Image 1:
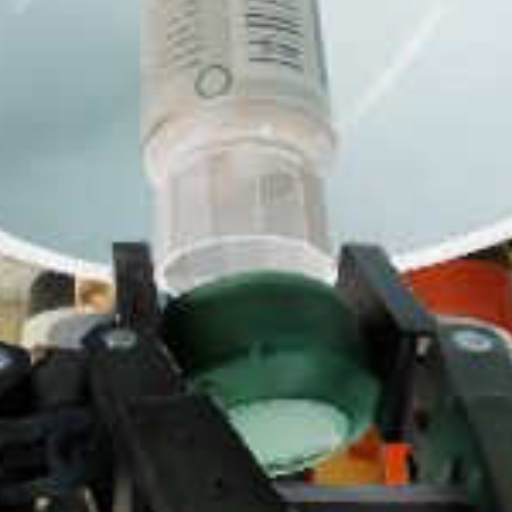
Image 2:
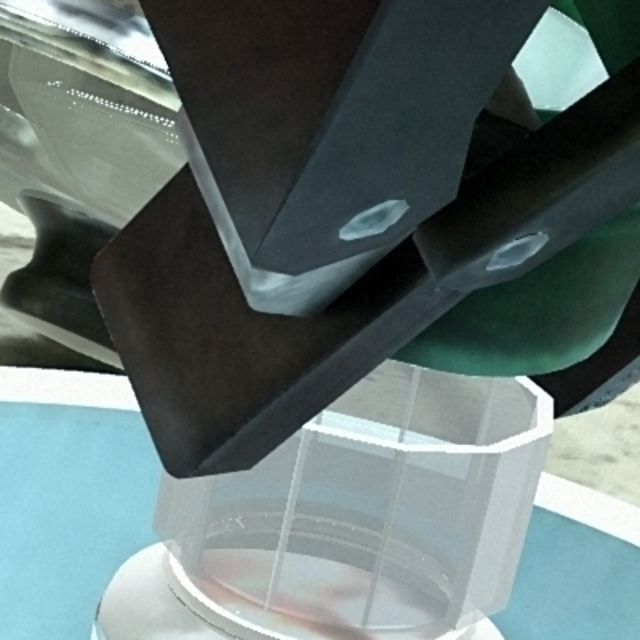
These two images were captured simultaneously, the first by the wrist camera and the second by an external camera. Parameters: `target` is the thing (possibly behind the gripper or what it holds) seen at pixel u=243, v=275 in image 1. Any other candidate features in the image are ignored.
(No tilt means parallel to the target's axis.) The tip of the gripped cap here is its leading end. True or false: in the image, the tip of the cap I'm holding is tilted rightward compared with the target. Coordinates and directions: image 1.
False
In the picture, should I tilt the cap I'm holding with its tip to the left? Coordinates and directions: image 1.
No
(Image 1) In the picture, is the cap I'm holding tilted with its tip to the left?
Yes
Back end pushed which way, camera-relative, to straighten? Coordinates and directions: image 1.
Away from the camera.
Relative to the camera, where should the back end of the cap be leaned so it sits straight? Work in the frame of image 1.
Away from the camera
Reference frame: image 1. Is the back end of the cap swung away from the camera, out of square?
No
